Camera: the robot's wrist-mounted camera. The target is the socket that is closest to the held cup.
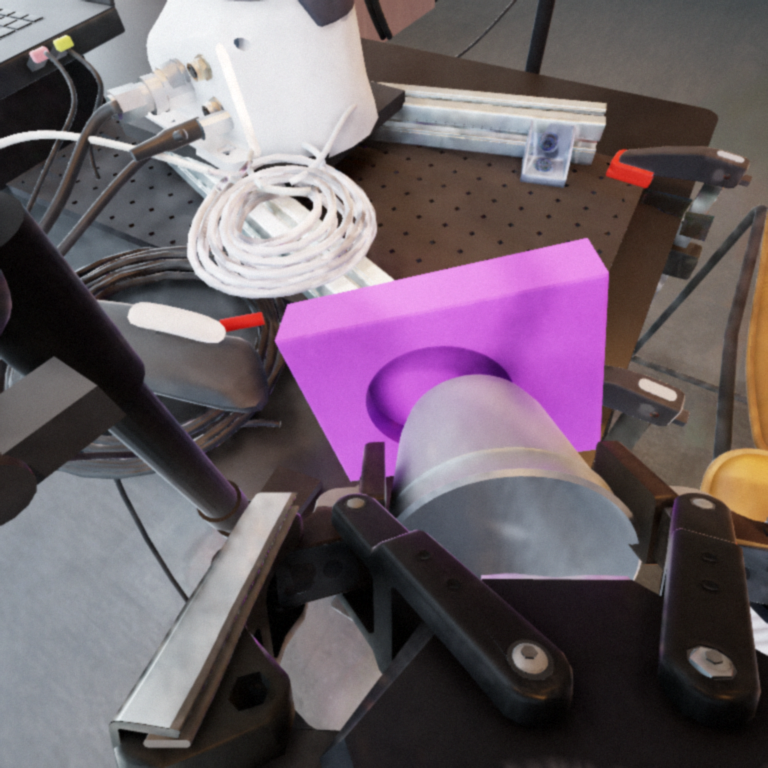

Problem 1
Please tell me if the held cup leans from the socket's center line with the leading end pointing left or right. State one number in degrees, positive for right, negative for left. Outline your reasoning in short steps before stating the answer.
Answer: Leading end at (471, 430)
50 mm back along its center line: (493, 516)
If it were straight, that would be at (484, 537)
The difference has a component of 9.7 px right
At about 2.96 px/mm, that's 9.7 / 2.96 = 3.3 mm
Its tail end leans asin(3.3 / 50) = 4° that way, so its leading end points left
=> -4
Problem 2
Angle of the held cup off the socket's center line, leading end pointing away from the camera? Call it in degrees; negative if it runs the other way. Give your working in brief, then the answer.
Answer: Leading end at (471, 430)
50 mm back along its center line: (493, 516)
If it were straight, that would be at (484, 537)
The difference has a component of 16.8 px closer to the camera
At about 1.52 px/mm, that's 16.8 / 1.52 = 11.1 mm
Its tail end leans asin(11.1 / 50) = 13° that way, so its leading end points farther from the camera
=> +13
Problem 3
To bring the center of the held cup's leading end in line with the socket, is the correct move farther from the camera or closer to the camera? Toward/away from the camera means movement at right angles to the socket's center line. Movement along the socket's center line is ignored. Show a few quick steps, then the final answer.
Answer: Leading end at (471, 430), socket at (439, 404)
Gap along the axis ≈ 11.6 mm
Pushed straight in, it lands at (468, 410)
Its miss has a component of 9.1 px farther from the camera
Scale that way ≈ 1.56 px/mm
Offset = 9.1 / 1.56 = 5.8 mm
=> closer
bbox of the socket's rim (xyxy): [365, 346, 515, 450]
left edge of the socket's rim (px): (367, 410)
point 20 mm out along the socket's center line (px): (441, 438)
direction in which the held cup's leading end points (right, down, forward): [0.01, -0.50, 0.87]
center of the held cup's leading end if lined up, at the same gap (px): (440, 423)
